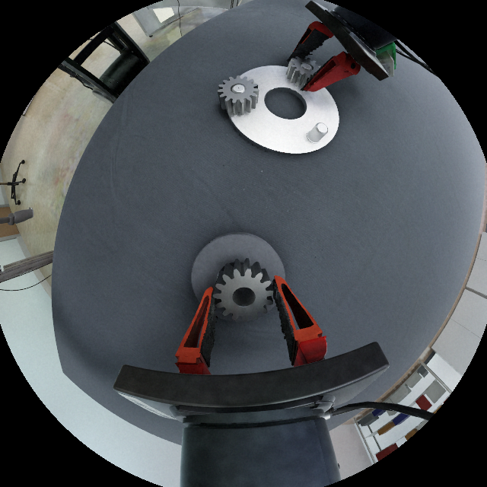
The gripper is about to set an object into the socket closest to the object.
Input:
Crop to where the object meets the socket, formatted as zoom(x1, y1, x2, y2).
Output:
zoom(170, 180, 310, 320)
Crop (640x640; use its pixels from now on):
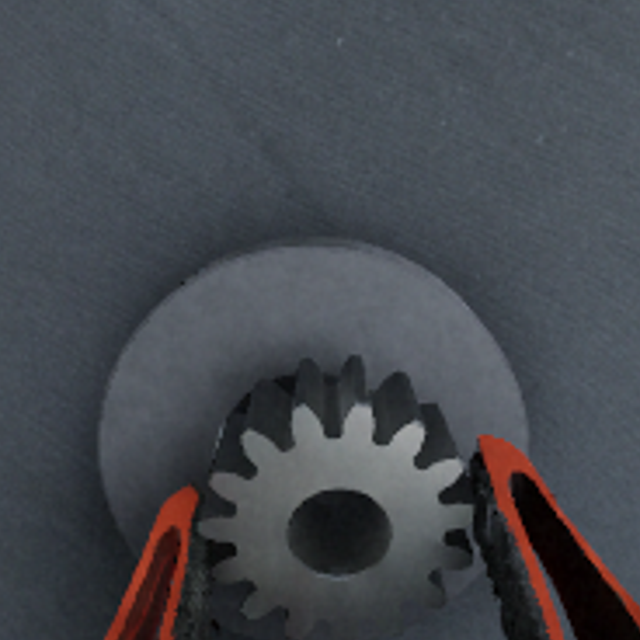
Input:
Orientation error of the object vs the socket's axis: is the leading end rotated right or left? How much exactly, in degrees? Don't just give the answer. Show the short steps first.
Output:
Leading end at (336, 467)
20 mm back along its center line: (338, 519)
If it were straight, that would be at (336, 516)
The difference has a component of 2.4 px right
At about 6.47 px/mm, that's 2.4 / 6.47 = 0.4 mm
Its rear end leans asin(0.4 / 20) = 1° that way, so its leading end points left
Answer: 1 degree left
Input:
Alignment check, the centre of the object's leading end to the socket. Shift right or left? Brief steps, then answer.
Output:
Leading end at (336, 467), socket at (311, 466)
Gap along the axis ≈ 33.7 mm
Pushed straight in, it lands at (337, 409)
Its miss has a component of 22.8 px right
Scale that way ≈ 4.55 px/mm
Offset = 22.8 / 4.55 = 5.0 mm
Answer: left
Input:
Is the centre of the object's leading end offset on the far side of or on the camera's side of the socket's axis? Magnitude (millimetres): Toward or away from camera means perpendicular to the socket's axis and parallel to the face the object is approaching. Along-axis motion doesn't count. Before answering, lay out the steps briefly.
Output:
Leading end at (336, 467), socket at (311, 466)
Gap along the axis ≈ 33.7 mm
Pushed straight in, it lands at (337, 409)
Its miss has a component of 58.9 px towards the camera
Scale that way ≈ 4.24 px/mm
Offset = 58.9 / 4.24 = 13.9 mm
Answer: 13.9 mm to the camera's side
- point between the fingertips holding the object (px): (336, 484)
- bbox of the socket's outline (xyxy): [213, 373, 408, 552]
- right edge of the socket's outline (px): (409, 471)
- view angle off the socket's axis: 22 degrees
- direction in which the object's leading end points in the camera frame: [-0.02, -0.19, 0.98]
